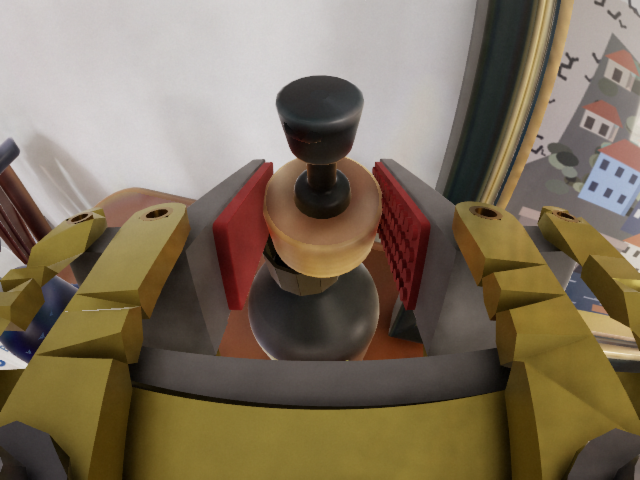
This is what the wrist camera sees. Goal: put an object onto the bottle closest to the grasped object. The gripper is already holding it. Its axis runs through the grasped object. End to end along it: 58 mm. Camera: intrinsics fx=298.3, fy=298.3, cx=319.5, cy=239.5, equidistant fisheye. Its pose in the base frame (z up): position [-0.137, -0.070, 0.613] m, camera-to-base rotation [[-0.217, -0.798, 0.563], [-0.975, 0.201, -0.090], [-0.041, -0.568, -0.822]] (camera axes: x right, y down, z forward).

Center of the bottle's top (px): (301, 237)
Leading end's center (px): (323, 231)
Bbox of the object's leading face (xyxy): [272, 190, 373, 279]
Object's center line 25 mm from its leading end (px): (322, 188)
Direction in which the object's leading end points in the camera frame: [0.02, 0.47, 0.88]
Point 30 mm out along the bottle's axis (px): (292, 178)
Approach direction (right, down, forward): [0.04, 0.57, 0.82]
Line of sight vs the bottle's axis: 36°
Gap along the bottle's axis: 3 mm
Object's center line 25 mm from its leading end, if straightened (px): (320, 181)
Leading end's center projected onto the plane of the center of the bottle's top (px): (323, 236)
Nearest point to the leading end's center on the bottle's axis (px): (301, 231)
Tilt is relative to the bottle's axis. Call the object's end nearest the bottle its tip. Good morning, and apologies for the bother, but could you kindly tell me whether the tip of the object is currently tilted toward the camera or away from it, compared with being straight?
Away
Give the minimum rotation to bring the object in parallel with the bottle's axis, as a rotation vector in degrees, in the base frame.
[0, 7, 0]
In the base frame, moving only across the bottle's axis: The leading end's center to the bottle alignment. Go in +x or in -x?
+x
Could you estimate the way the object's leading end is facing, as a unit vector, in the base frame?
[0.11, -0.01, -0.99]
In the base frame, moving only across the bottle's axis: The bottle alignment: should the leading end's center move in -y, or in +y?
+y
